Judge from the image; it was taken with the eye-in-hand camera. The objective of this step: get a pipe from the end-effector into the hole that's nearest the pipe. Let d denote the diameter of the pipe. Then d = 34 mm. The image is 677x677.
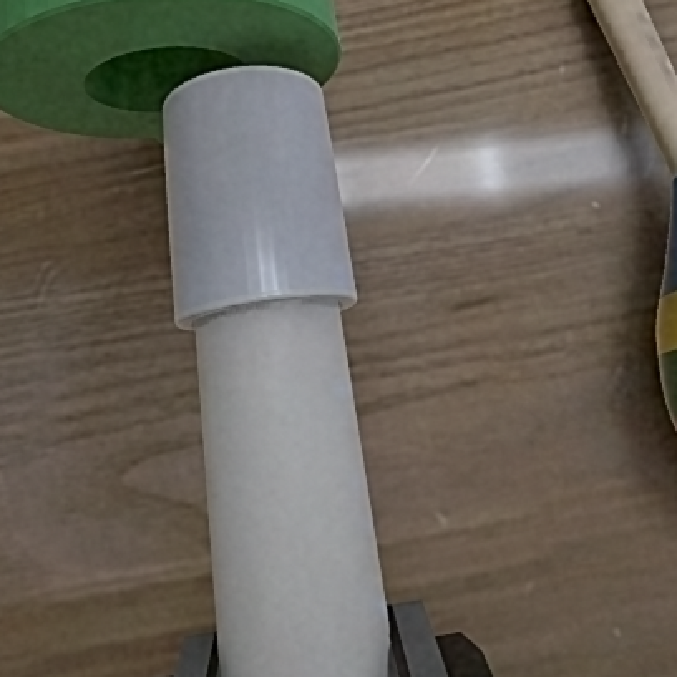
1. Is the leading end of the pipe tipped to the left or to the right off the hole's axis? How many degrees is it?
1° right

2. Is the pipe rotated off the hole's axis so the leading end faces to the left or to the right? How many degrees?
1° right

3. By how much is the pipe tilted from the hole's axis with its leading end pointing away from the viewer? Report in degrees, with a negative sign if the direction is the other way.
5

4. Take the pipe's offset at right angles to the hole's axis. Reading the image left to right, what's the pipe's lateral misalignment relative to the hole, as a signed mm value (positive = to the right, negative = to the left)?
+15.2 mm

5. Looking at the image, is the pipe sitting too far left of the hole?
No

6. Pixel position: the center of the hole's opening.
(168, 82)

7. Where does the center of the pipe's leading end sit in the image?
(243, 104)

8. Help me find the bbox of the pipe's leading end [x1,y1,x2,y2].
[162, 64, 322, 136]

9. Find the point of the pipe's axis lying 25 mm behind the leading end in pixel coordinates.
(256, 217)

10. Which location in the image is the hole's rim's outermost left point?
(85, 91)

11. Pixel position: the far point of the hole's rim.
(175, 110)

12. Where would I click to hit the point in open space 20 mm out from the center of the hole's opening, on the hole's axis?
(176, 173)

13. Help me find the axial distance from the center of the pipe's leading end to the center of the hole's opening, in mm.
6.8

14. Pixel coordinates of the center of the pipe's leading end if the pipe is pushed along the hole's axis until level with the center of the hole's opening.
(239, 74)

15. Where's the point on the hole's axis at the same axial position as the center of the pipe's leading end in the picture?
(171, 112)
